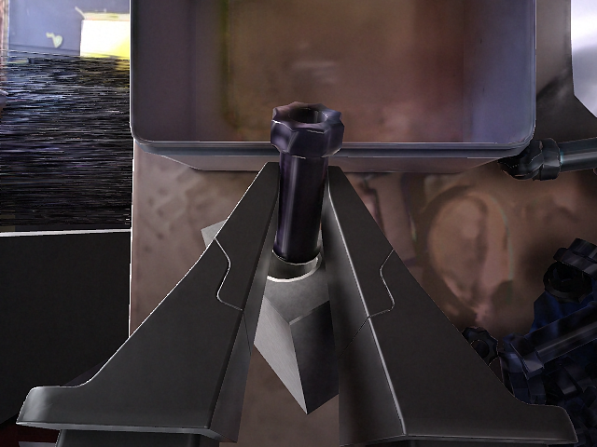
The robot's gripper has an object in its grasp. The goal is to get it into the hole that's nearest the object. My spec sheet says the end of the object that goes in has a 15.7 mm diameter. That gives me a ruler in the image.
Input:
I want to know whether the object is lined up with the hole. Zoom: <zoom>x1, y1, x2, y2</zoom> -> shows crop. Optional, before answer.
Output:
<zoom>150, 70, 450, 370</zoom>
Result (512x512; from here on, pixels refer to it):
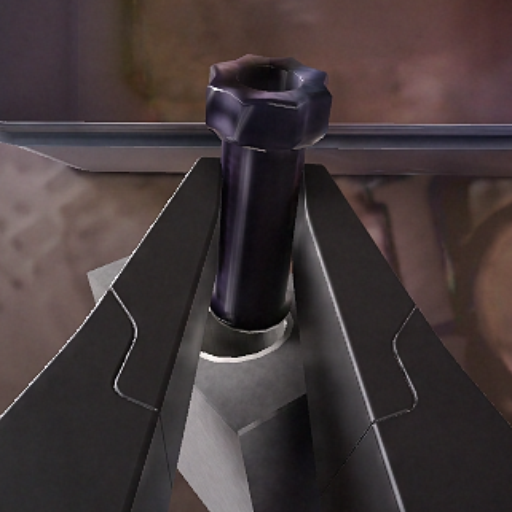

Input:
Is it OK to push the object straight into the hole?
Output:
No. Swing the object's back end 11 degrees left and 10 degrees farther from the camera, pivoting on its leading end. Move the object 0.0028 m left and 0.0025 m closer to the camera. Then push it straight in.
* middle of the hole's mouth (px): [238, 327]
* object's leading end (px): [249, 305]
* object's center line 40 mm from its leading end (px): [266, 114]
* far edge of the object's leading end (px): [246, 279]
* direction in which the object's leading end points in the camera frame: [-0.07, 0.79, 0.62]
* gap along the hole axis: 0.0029 m
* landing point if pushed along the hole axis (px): [251, 317]
